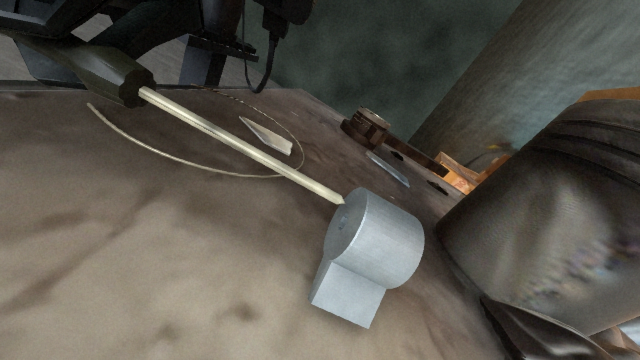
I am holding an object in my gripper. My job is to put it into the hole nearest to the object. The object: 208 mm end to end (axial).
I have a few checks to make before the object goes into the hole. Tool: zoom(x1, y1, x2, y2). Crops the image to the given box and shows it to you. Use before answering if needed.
zoom(290, 150, 390, 250)
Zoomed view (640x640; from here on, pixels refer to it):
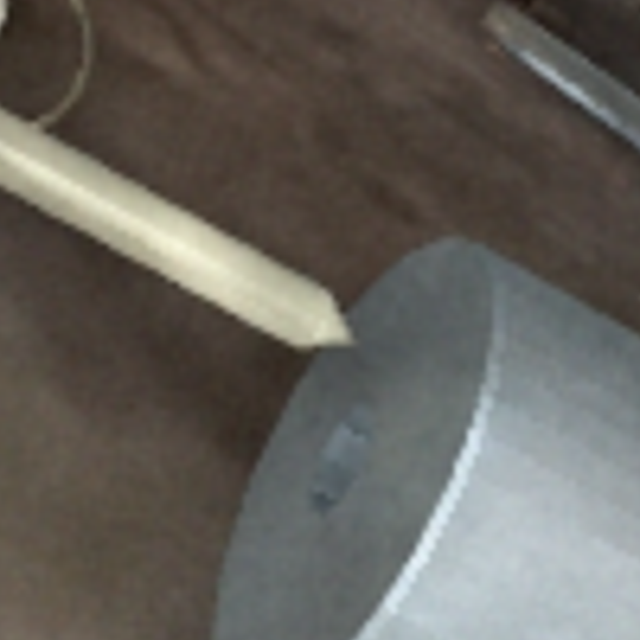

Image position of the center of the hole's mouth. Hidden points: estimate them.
[341, 459]

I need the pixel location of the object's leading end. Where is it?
[353, 342]

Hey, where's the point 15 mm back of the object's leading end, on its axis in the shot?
[141, 225]

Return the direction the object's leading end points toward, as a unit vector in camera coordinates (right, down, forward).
[0.86, 0.48, 0.17]

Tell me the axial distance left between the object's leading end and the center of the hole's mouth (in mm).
2.8 mm

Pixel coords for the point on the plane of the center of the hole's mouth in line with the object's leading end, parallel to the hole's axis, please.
[391, 363]

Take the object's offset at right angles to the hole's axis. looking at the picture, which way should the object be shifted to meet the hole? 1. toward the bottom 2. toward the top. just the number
1

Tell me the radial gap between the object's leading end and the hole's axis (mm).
6.6 mm

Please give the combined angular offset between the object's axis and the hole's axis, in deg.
1°
